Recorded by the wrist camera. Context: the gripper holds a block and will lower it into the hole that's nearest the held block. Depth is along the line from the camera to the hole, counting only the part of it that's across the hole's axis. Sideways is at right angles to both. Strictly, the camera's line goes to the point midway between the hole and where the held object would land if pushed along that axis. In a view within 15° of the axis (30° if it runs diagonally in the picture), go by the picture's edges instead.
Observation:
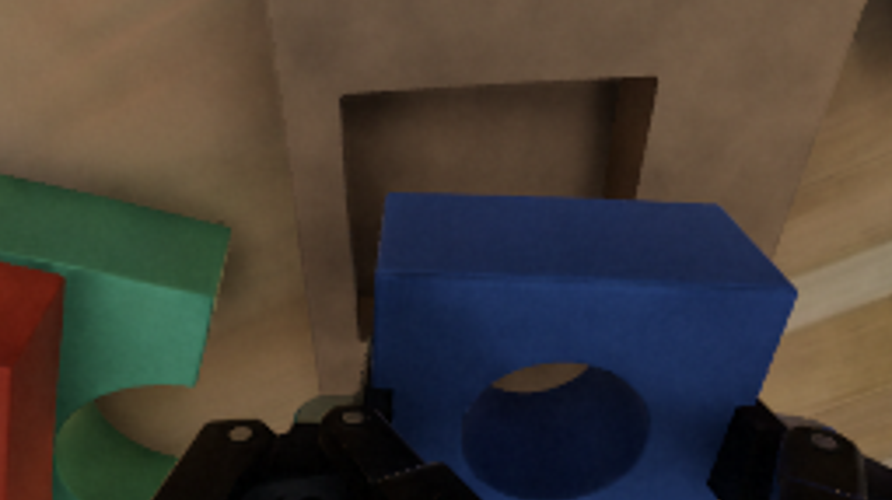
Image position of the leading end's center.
(530, 333)
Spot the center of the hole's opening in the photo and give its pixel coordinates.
(491, 225)
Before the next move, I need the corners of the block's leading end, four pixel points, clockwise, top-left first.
(383, 189), (722, 200), (647, 449), (380, 437)
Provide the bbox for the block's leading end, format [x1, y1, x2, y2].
[380, 189, 722, 449]
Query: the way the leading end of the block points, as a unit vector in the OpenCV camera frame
[0.04, -0.52, 0.85]
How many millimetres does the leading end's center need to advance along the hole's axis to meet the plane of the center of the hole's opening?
25.8 mm
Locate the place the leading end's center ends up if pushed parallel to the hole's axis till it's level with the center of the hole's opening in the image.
(509, 275)
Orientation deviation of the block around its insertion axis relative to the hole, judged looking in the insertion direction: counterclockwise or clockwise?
clockwise
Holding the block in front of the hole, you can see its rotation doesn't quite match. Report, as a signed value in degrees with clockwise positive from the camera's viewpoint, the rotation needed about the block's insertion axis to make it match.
-3 degrees
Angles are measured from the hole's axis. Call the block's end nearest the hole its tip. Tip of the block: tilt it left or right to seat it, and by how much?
Left by 4°
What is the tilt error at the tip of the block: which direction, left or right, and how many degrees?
Right, 4°
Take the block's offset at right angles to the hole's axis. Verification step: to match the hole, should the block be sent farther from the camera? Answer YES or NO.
NO
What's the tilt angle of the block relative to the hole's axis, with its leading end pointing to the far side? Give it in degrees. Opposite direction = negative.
7
